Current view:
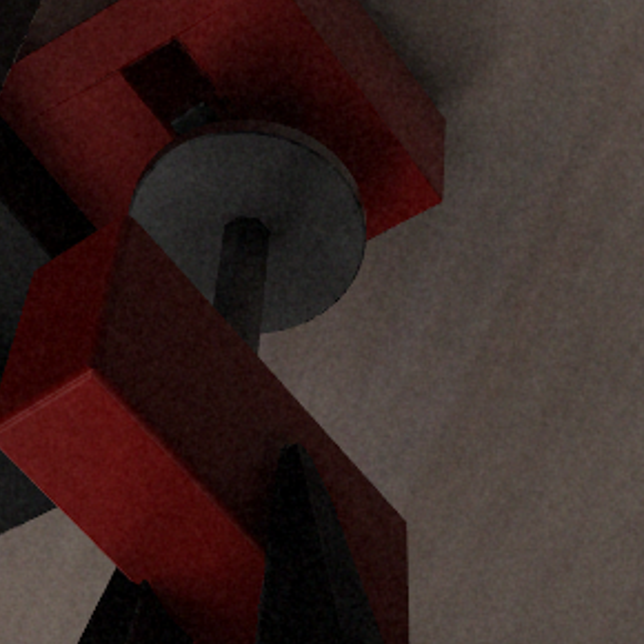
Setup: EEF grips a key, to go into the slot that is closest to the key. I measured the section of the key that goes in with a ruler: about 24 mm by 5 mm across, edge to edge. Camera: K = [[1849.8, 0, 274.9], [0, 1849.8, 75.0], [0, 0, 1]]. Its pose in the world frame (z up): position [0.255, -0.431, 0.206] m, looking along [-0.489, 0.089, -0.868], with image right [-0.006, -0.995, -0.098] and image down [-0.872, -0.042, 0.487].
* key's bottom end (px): x=254, y=167
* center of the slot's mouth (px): x=217, y=140
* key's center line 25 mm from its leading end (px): x=239, y=288
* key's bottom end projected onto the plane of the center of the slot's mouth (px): x=257, y=150
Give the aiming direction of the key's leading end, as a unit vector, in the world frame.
[-0.04, 0.05, -1.00]
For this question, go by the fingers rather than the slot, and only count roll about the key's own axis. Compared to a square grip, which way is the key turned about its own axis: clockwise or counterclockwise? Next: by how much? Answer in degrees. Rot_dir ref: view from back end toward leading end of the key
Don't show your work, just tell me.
counterclockwise, 13 deg
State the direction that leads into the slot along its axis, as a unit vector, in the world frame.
[0.00, 0.00, -1.00]
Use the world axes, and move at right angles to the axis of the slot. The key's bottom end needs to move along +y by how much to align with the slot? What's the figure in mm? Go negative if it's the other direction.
4.7
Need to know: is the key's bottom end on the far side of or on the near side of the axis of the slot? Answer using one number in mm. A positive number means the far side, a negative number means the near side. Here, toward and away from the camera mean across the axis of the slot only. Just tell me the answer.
0.1
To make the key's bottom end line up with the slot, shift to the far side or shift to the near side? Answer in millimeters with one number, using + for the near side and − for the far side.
0.1
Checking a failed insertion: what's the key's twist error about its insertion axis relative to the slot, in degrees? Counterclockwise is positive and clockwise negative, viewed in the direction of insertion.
2°
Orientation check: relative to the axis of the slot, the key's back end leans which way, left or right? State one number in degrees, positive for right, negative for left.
2
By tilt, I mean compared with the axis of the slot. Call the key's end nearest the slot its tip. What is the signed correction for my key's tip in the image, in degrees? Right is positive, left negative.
2°
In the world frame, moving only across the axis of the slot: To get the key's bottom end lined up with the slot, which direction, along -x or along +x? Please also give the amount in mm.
+x, 1.1 mm
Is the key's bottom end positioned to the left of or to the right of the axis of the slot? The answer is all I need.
right
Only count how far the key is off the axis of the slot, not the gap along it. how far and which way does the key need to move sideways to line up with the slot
4.8 mm left
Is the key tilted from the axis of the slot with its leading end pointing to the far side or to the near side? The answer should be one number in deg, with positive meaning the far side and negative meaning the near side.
3
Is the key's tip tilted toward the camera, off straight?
No.
